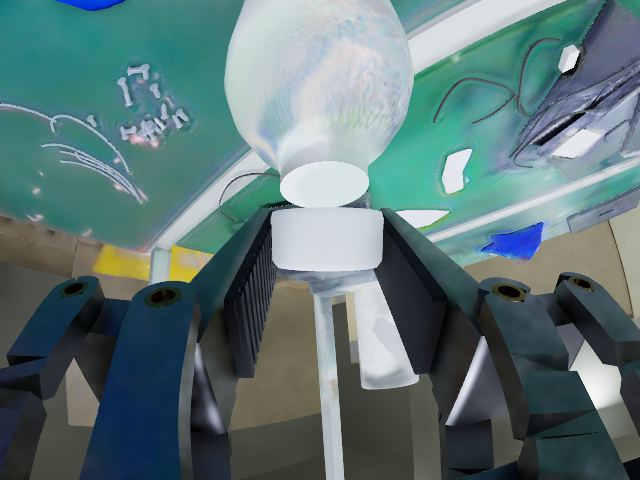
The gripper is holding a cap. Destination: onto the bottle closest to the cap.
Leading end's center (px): (327, 213)
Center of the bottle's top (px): (324, 187)
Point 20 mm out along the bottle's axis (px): (329, 243)
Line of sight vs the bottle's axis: 58°
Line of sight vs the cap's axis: 85°
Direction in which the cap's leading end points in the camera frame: [0.00, -1.00, 0.00]
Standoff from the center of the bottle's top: 10 mm
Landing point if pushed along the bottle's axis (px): (324, 187)
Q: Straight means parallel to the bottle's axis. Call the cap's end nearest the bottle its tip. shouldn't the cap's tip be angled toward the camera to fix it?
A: no
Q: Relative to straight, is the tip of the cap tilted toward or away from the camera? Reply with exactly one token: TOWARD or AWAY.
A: TOWARD
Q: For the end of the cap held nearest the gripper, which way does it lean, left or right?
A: left
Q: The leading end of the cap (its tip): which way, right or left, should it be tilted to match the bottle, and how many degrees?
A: Left, 5°
